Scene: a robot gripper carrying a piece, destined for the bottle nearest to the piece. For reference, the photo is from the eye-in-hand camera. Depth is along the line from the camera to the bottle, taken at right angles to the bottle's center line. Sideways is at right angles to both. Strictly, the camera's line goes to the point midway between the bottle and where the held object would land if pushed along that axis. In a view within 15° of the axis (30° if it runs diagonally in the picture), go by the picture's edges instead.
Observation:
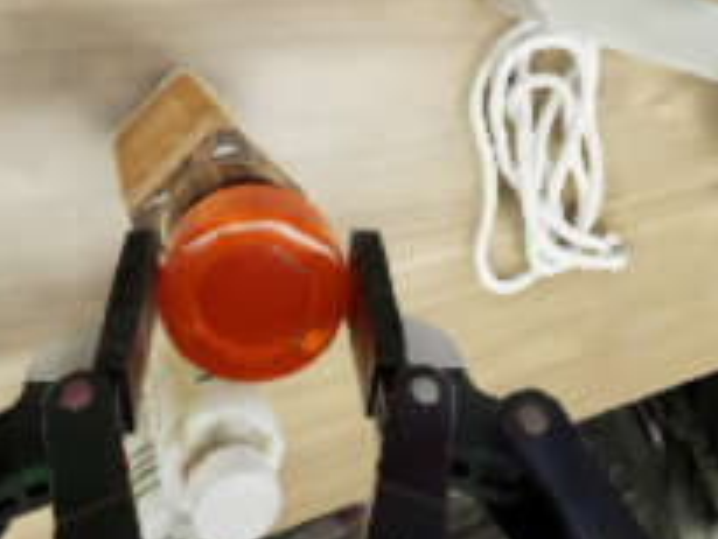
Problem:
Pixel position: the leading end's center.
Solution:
[254, 268]
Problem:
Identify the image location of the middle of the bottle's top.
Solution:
[241, 243]
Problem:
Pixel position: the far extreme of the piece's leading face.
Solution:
[290, 339]
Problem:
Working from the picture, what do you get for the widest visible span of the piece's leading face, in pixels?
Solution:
179 px
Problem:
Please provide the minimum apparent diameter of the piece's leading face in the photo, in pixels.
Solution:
163 px
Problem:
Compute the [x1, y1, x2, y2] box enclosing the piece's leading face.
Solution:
[163, 183, 341, 348]
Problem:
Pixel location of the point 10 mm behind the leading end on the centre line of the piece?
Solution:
[254, 288]
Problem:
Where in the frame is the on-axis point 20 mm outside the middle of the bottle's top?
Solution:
[260, 279]
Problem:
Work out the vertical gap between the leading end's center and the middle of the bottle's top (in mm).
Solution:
13 mm
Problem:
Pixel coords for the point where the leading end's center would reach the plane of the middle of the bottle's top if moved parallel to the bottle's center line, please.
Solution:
[242, 245]
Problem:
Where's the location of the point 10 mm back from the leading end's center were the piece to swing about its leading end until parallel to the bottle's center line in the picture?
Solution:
[264, 288]
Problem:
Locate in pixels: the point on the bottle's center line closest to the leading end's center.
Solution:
[253, 265]
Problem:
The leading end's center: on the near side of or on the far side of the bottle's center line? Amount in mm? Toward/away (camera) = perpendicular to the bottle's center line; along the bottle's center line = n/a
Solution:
Far side, 1 mm
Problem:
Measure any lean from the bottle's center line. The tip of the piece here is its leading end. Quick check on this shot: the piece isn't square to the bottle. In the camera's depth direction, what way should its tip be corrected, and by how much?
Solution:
Toward the camera, 6°
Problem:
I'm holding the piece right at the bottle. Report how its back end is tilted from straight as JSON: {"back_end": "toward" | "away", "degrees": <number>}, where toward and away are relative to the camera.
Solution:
{"back_end": "toward", "degrees": 6}
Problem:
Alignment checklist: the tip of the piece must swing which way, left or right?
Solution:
left
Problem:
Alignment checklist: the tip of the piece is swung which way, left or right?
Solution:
right
